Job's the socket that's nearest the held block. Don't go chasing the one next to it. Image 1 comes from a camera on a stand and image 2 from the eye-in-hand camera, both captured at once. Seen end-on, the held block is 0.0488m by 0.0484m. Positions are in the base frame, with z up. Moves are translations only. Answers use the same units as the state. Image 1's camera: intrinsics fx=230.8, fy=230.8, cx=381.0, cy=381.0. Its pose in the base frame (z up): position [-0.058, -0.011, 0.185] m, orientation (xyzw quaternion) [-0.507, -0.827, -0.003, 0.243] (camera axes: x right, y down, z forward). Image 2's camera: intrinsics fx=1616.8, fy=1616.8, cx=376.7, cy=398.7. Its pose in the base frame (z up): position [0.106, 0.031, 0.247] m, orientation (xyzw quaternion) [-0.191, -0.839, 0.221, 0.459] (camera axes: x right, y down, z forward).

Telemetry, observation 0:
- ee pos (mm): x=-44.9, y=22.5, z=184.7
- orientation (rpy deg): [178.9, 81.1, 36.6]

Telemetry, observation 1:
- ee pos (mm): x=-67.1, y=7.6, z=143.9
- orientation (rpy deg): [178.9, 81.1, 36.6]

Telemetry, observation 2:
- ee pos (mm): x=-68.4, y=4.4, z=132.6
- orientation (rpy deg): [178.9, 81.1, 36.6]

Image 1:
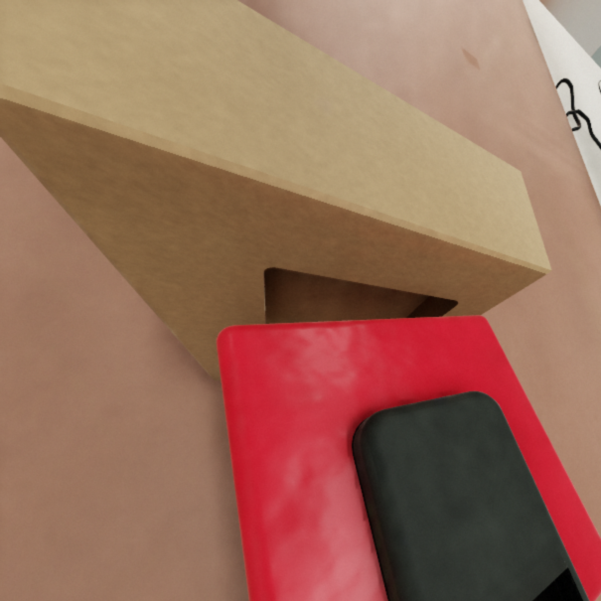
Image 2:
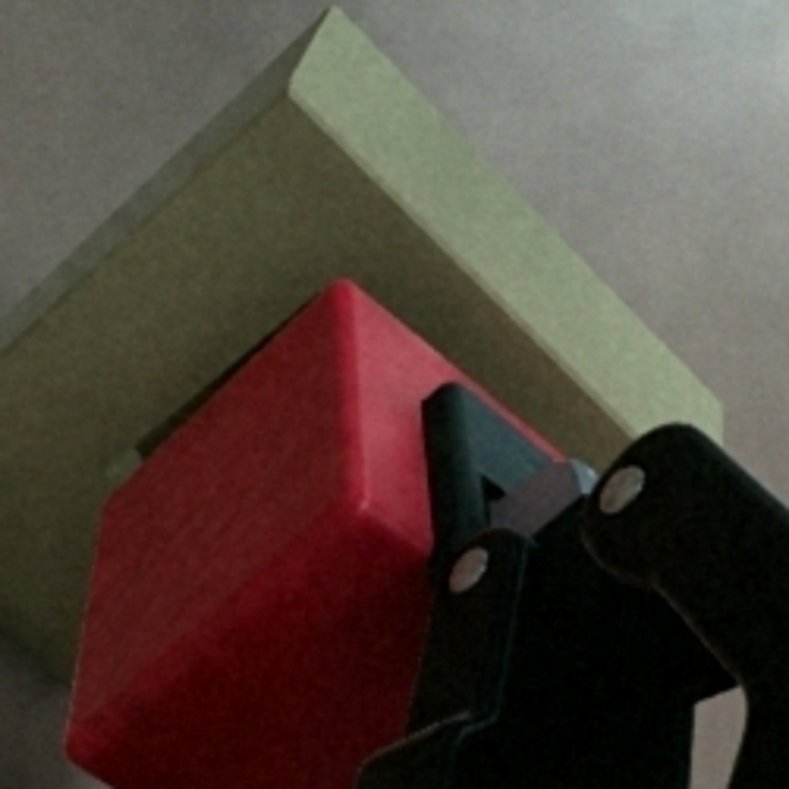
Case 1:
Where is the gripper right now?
x=-68.4, y=4.4, z=132.6
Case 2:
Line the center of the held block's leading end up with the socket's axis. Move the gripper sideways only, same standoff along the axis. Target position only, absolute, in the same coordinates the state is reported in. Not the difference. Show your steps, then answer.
Now at x=-68.4, y=4.4, z=132.6
Move by x=-3.1, y=5.1, z=-15.0
x: -68.4 - 3.1 = -71.5
y: 4.4 + 5.1 = 9.5
z: 132.6 - 15.0 = 117.6
Answer: x=-71.5, y=9.5, z=117.6
